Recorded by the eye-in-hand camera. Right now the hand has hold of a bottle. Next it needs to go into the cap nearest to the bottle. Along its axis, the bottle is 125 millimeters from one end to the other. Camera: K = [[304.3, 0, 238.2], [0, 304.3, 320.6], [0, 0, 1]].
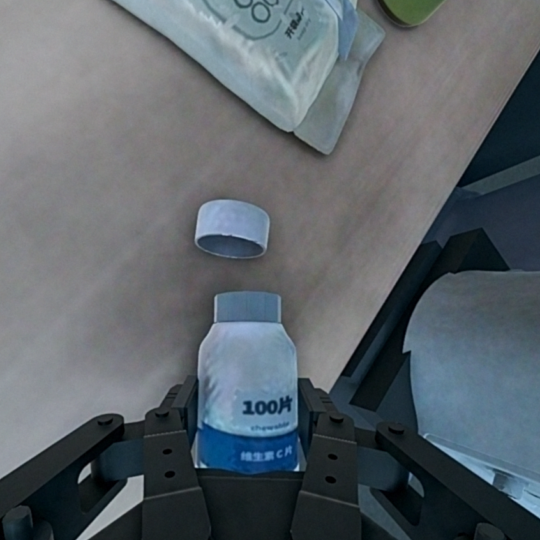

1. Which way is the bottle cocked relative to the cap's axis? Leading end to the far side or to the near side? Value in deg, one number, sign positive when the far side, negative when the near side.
1.1
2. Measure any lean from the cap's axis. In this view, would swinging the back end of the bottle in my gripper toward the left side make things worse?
No
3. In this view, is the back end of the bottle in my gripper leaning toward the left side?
No
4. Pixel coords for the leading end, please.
(247, 297)
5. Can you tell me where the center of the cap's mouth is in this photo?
(230, 247)
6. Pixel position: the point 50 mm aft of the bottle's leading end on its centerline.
(247, 397)
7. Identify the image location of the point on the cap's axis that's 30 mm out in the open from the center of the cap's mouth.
(223, 303)
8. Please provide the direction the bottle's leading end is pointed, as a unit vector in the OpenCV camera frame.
[0.01, -1.00, 0.09]
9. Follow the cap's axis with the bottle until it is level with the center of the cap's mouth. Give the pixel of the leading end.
(253, 248)
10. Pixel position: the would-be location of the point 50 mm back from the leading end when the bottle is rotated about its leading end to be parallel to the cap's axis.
(235, 396)
